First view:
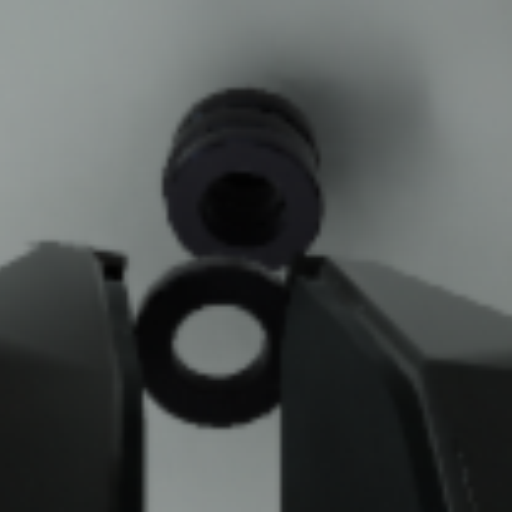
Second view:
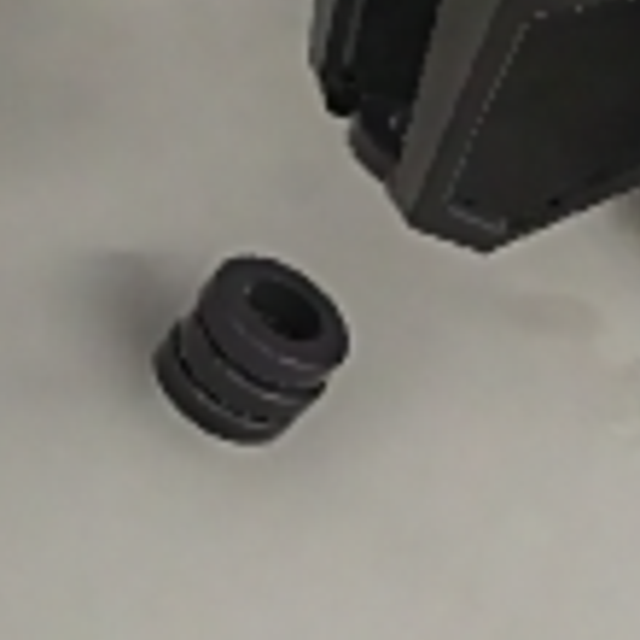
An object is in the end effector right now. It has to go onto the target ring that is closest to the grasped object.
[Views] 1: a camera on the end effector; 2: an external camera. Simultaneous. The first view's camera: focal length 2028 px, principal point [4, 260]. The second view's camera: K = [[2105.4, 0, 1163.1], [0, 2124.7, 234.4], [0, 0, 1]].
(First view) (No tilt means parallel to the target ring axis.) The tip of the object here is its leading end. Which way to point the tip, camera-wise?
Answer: Toward the camera.
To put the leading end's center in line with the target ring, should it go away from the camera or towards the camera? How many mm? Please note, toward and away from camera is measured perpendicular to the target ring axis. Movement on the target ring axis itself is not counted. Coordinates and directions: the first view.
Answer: 0 mm
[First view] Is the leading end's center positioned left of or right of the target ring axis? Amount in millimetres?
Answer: 0 mm
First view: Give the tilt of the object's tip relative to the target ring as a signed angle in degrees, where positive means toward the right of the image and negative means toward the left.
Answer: -6°
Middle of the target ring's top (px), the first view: [243, 210]
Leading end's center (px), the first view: [218, 334]
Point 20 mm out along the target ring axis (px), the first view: [212, 402]
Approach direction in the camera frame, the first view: [0.18, -0.52, 0.84]
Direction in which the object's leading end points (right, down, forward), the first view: [0.05, -0.35, 0.94]
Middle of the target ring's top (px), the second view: [286, 309]
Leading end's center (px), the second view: [420, 163]
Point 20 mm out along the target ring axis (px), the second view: [483, 95]
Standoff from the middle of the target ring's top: 14 mm
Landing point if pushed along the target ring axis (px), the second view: [284, 311]
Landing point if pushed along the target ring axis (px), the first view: [239, 206]
